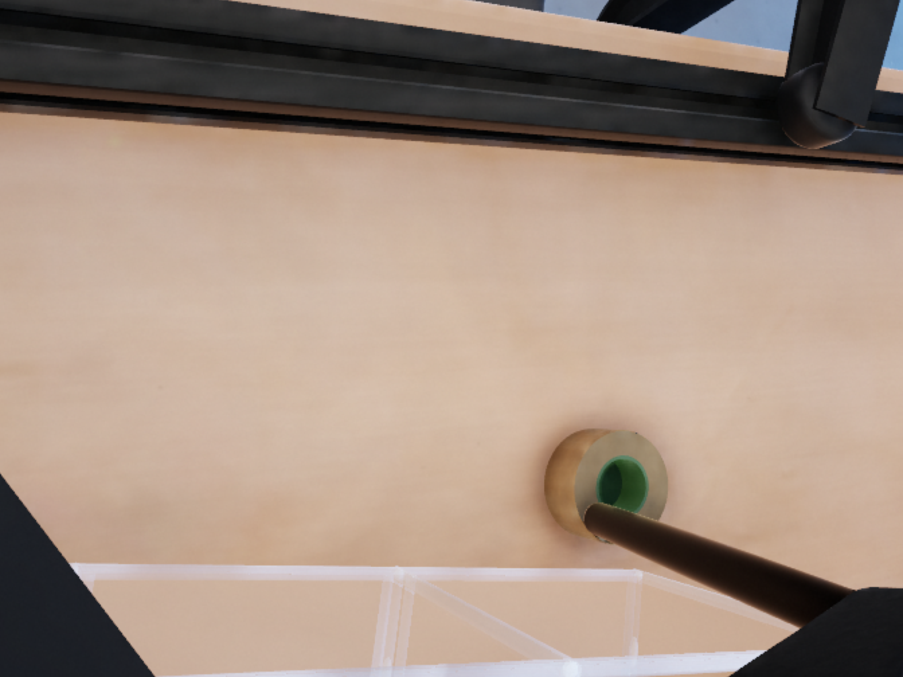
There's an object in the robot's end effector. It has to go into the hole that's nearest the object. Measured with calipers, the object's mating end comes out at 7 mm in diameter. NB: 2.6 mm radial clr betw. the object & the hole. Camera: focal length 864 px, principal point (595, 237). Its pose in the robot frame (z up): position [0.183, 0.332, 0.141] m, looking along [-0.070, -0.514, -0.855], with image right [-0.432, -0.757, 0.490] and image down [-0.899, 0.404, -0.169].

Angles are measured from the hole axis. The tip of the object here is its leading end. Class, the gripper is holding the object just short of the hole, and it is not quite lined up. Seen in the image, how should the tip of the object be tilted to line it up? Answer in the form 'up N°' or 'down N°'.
down 4.8°

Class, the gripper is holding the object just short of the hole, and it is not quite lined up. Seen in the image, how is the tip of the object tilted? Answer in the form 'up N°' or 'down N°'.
up 4.8°

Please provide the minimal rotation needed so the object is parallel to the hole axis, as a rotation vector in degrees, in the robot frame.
[3, 4, 0]

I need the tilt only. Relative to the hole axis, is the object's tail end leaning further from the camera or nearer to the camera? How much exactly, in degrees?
nearer, 0.2°

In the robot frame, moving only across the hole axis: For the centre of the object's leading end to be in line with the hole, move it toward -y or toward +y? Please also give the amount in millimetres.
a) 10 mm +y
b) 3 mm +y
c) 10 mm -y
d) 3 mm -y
c

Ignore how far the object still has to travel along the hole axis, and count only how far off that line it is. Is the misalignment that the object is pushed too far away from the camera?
No

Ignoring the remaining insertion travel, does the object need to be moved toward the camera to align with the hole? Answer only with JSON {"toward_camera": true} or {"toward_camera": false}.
{"toward_camera": false}

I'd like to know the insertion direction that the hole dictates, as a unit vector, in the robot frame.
[0.00, 0.00, -1.00]
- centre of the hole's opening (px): (622, 487)
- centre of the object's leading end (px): (594, 516)
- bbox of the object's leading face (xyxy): [580, 501, 607, 532]
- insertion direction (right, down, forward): [-0.49, 0.17, 0.86]
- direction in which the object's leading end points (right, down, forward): [-0.47, 0.09, 0.88]
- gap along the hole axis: 2 mm
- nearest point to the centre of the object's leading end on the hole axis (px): (626, 487)
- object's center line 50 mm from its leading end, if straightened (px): (741, 549)
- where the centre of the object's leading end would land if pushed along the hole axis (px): (590, 515)
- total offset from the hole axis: 10 mm
